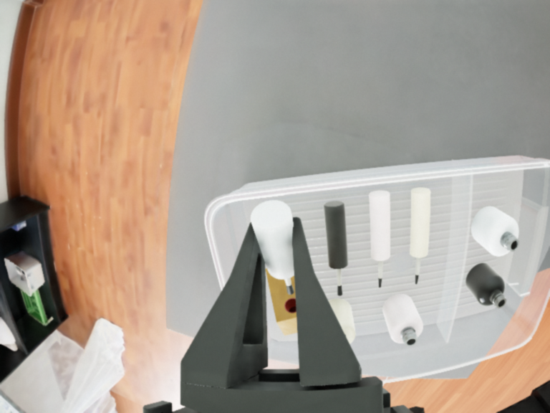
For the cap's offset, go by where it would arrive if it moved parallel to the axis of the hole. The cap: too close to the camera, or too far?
Too far
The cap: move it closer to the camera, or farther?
Closer
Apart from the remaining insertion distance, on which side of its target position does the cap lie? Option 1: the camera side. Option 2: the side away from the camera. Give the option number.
2
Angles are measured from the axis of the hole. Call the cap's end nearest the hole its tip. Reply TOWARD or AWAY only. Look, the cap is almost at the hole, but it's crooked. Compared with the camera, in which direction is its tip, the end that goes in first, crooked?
TOWARD
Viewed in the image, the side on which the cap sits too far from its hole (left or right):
Right
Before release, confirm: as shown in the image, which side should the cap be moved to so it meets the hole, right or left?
Left
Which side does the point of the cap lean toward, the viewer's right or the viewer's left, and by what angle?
The viewer's left, 2°
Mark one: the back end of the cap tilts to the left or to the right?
right
